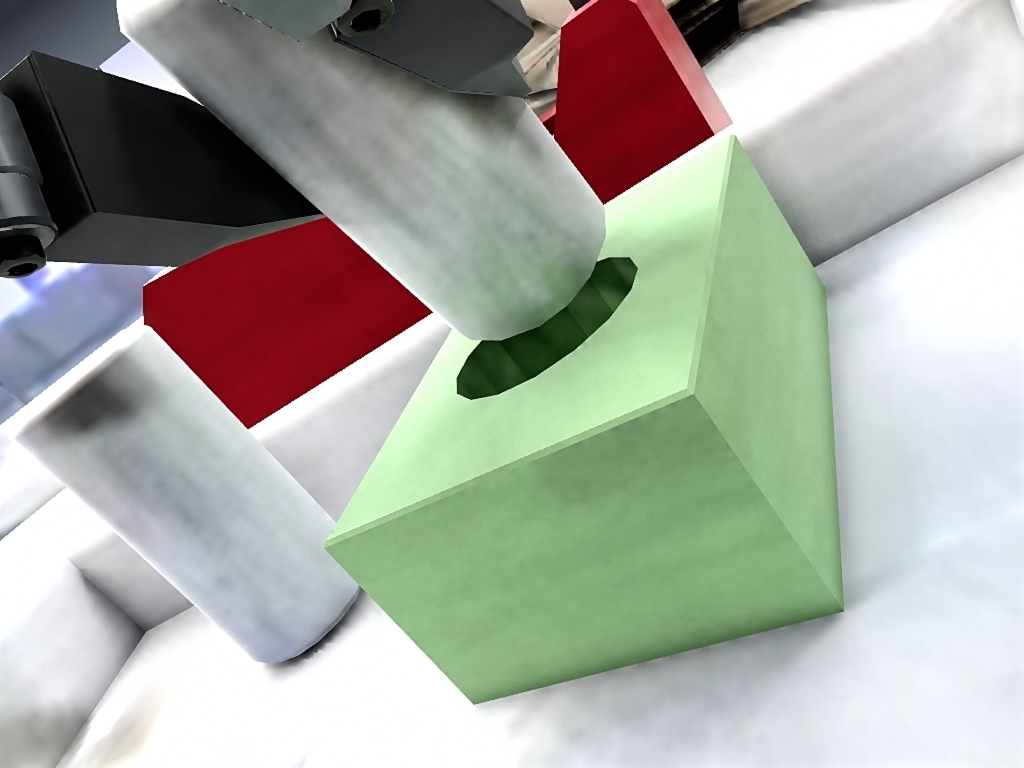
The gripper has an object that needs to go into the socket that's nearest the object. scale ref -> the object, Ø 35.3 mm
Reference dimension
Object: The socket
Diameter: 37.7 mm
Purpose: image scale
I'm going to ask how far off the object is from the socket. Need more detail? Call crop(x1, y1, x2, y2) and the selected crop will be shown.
crop(210, 0, 840, 630)
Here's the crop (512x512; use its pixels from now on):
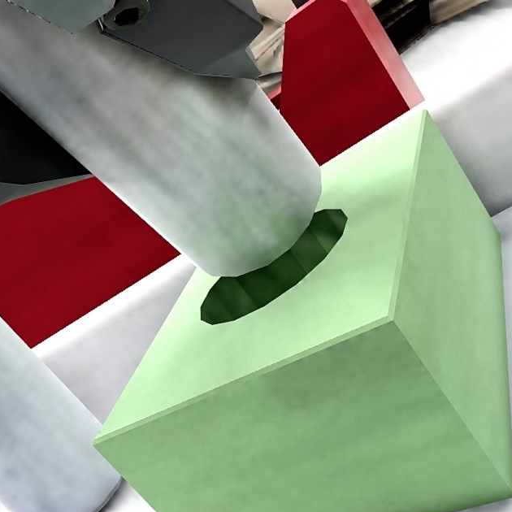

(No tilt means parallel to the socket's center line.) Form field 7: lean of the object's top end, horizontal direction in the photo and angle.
Left, 5°

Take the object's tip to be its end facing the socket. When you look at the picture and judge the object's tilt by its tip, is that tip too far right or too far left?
The tip is too far right.

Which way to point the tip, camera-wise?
Toward the camera.

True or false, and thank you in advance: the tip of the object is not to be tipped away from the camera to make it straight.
True

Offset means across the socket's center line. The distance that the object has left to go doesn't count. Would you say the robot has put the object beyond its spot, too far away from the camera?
Yes

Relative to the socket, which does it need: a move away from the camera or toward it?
toward
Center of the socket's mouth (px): (270, 264)
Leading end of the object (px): (256, 215)
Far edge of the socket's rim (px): (256, 243)
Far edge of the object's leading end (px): (227, 181)
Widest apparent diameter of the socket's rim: 177 px
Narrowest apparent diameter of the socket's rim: 55 px
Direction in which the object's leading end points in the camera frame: [0.54, 0.49, 0.69]
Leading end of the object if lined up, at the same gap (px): (251, 237)
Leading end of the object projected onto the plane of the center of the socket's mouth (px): (275, 240)
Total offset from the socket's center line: 13 mm
